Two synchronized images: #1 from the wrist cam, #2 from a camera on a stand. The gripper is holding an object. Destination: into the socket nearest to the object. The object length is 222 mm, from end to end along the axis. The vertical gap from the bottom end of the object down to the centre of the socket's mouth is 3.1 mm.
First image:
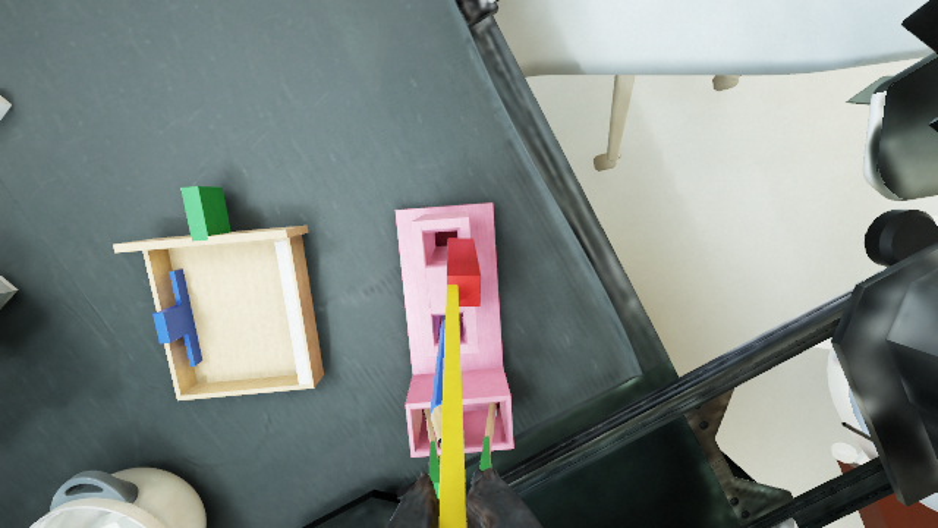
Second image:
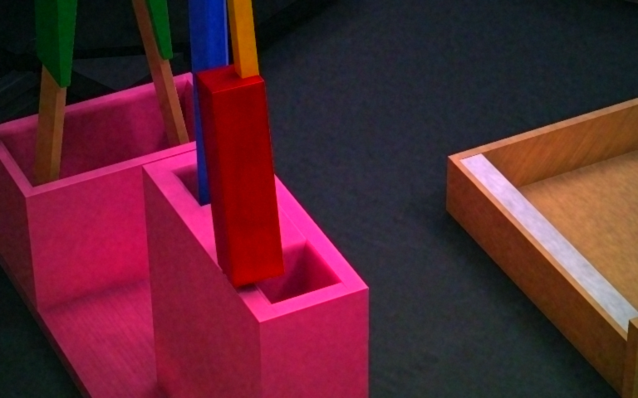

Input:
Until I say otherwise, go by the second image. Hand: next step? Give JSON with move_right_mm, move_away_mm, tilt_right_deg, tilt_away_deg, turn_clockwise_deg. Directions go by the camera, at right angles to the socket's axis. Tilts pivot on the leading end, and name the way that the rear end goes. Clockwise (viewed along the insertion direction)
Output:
{"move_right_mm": 10.4, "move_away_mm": 2.7, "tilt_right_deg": 4, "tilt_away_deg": -9, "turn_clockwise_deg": -5}
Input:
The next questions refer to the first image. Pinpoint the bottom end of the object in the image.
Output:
[460, 250]
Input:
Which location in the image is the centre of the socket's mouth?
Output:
[442, 248]
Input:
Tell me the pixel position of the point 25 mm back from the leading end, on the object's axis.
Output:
[461, 264]
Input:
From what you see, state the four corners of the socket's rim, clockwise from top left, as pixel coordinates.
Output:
[422, 230], [459, 228], [462, 264], [425, 267]
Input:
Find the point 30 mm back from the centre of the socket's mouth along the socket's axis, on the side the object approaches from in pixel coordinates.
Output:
[440, 255]
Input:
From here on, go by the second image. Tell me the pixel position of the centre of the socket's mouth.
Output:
[288, 271]
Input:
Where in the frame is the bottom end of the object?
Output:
[251, 269]
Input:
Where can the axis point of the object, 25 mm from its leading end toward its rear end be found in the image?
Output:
[242, 191]
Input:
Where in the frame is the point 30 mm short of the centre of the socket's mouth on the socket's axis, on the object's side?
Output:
[285, 185]
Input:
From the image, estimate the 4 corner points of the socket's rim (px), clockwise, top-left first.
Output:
[236, 260], [305, 239], [340, 281], [269, 303]
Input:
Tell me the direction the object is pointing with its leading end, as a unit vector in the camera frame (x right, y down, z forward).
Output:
[0.08, 0.88, 0.47]
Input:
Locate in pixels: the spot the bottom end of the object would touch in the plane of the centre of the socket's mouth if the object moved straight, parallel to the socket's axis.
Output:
[251, 278]
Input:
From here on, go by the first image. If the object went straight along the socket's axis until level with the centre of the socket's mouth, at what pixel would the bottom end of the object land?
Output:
[460, 249]
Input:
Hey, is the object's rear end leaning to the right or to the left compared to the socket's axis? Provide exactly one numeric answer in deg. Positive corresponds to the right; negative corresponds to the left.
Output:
+1
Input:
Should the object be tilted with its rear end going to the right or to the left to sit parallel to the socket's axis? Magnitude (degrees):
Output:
1° left
